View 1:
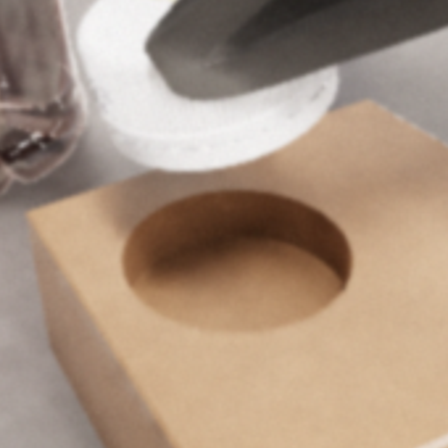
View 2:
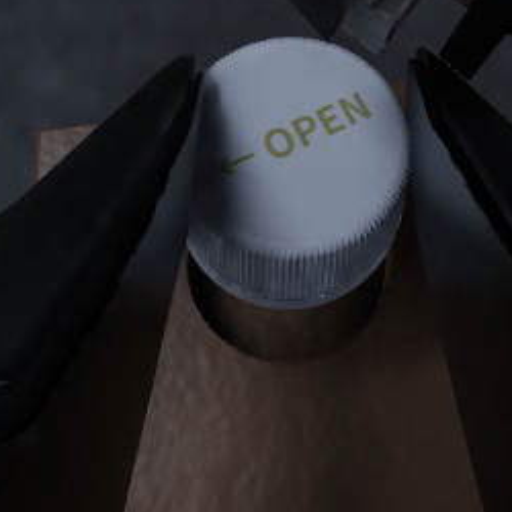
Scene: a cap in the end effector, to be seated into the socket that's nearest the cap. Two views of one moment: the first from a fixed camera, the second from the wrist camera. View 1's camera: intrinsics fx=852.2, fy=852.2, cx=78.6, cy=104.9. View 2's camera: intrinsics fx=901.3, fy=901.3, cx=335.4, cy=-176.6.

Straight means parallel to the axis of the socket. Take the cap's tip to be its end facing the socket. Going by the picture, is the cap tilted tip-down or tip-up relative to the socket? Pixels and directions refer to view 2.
tip-down
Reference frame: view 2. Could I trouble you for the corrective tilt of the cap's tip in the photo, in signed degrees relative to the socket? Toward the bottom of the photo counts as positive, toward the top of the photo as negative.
-11.8°
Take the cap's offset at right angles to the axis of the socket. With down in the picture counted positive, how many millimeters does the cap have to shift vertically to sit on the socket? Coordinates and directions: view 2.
1.0 mm
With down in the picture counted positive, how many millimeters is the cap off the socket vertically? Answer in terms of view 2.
-1.0 mm
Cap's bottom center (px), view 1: [219, 99]
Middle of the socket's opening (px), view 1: [234, 253]
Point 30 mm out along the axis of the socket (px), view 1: [224, 65]
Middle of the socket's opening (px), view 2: [288, 242]
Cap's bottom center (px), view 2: [290, 192]
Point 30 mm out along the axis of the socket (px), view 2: [294, 191]
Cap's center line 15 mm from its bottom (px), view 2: [293, 134]
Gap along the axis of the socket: 25.6 mm
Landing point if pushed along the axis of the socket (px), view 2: [286, 235]
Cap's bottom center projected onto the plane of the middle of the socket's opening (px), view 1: [228, 256]
